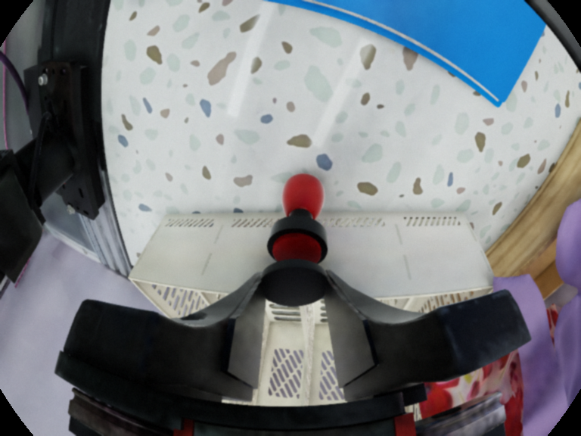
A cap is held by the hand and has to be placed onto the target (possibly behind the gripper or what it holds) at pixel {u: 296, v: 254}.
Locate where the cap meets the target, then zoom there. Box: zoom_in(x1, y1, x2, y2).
zoom_in(250, 210, 350, 310)
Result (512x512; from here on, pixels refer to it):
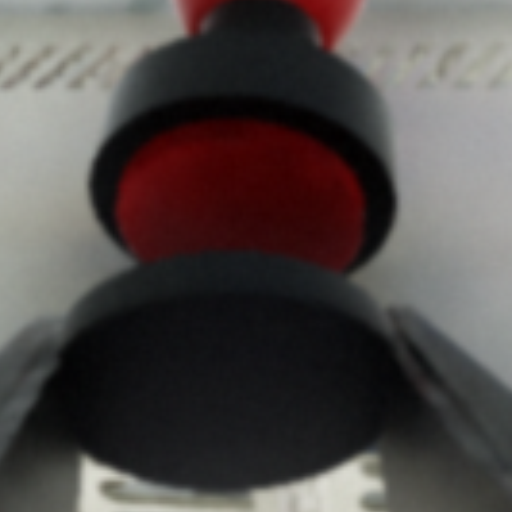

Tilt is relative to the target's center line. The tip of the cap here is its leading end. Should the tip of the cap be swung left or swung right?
It should be swung right.

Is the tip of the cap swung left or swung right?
It's swung left.

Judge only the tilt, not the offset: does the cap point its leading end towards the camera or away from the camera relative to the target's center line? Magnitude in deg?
4° away

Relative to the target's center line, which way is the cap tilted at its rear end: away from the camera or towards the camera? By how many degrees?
4° towards

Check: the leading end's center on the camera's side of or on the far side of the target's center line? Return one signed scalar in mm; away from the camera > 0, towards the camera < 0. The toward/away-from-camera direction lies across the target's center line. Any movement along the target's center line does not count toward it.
3

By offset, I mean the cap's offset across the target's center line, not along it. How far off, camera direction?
3 mm too far from the camera.

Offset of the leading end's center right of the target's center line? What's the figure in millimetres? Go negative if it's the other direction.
0
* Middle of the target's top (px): (238, 228)
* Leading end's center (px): (225, 360)
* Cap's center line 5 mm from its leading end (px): (226, 395)
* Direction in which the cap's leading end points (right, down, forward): [-0.01, -0.62, 0.79]
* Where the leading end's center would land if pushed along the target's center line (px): (239, 244)
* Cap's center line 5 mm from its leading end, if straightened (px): (220, 396)
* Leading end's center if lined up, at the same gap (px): (224, 345)
